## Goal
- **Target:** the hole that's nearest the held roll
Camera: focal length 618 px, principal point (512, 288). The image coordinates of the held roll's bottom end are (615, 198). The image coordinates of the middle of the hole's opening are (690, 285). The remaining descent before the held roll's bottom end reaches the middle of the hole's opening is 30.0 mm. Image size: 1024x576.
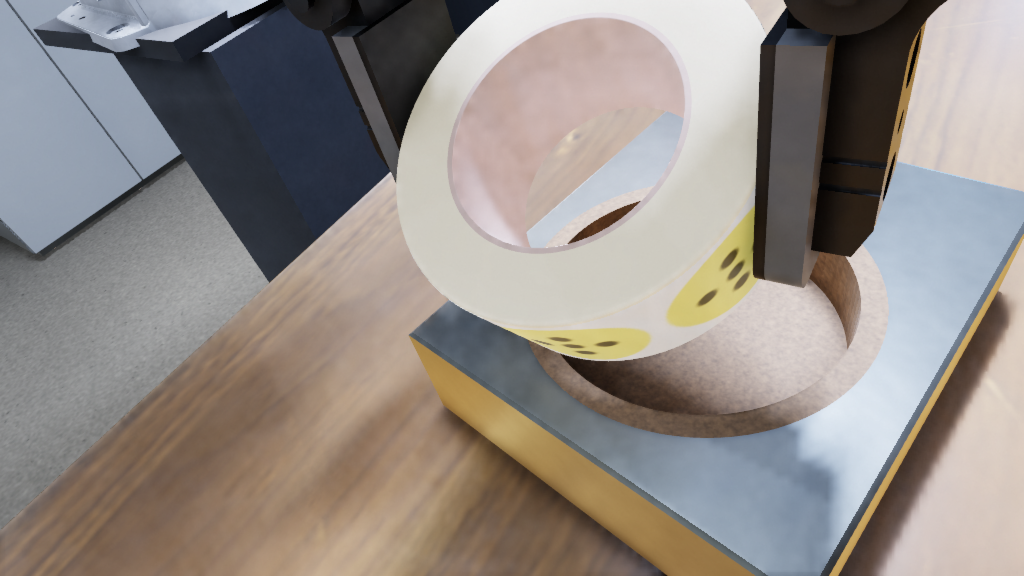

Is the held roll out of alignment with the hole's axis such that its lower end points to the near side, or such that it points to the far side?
Far side

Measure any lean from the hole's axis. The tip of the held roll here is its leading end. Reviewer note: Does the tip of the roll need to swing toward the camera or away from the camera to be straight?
The tip needs to swing 26° toward the camera.

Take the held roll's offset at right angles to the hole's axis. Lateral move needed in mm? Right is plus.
14.1 mm

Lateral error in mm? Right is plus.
-14.1 mm

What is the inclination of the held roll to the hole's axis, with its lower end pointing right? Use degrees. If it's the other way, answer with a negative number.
14

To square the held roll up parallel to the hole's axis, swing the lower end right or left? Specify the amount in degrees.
14° left

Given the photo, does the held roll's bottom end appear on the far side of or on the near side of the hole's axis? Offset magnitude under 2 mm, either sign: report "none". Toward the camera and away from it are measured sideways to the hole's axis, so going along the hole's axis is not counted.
Near side

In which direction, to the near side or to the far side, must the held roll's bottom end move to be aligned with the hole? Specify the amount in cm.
0.46 cm to the far side
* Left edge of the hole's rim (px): (543, 293)
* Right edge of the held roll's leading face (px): (794, 163)
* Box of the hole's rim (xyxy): [543, 192, 860, 414]
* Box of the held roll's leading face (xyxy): [475, 54, 795, 360]
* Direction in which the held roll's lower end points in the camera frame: [0.47, 0.28, 0.84]
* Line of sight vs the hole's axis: 44°
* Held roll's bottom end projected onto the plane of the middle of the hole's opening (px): (627, 303)
